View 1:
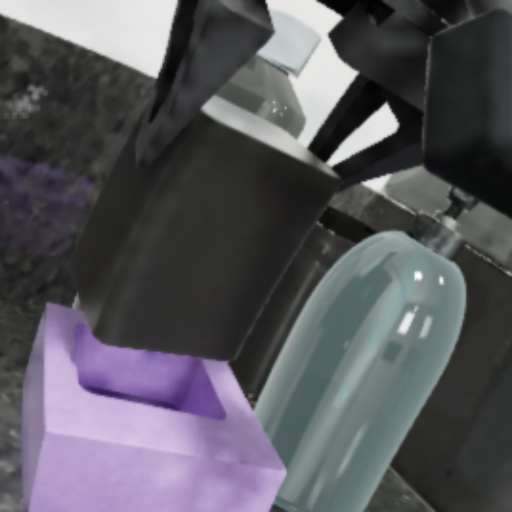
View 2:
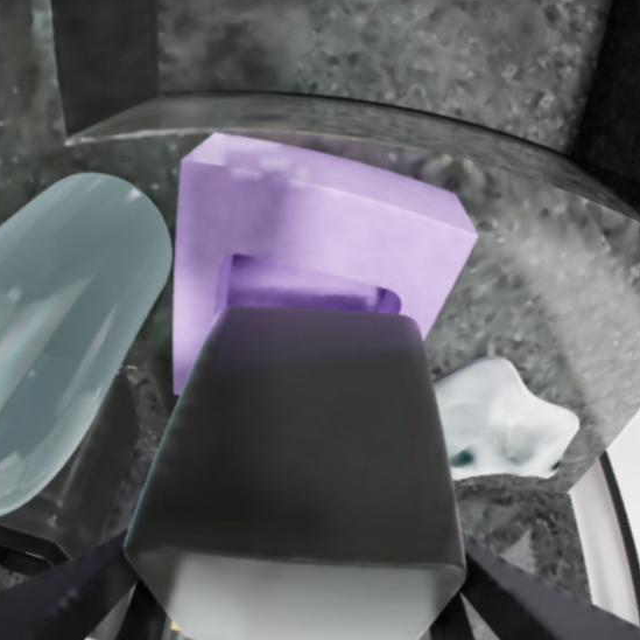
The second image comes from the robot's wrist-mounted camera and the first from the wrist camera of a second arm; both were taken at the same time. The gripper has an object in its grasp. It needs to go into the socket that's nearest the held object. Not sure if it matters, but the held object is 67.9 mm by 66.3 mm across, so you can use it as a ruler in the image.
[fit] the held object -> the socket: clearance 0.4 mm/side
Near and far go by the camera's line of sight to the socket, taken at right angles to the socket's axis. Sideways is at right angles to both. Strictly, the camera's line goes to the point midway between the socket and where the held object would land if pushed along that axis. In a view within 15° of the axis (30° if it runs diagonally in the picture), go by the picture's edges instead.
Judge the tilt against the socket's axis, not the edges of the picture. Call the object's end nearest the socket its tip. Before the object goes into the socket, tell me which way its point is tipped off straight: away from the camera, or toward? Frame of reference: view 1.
Away
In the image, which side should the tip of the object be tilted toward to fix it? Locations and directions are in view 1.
Right
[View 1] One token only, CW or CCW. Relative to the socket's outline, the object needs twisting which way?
CW
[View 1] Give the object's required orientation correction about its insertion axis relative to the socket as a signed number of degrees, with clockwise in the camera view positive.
13°
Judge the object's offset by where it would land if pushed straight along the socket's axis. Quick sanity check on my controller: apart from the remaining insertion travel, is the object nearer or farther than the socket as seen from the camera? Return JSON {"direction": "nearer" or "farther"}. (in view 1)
{"direction": "nearer"}
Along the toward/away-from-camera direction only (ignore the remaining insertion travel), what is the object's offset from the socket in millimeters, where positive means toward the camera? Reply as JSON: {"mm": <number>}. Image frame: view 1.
{"mm": 3}
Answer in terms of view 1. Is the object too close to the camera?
Yes.
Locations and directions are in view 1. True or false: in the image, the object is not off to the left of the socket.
False
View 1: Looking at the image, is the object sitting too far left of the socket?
Yes
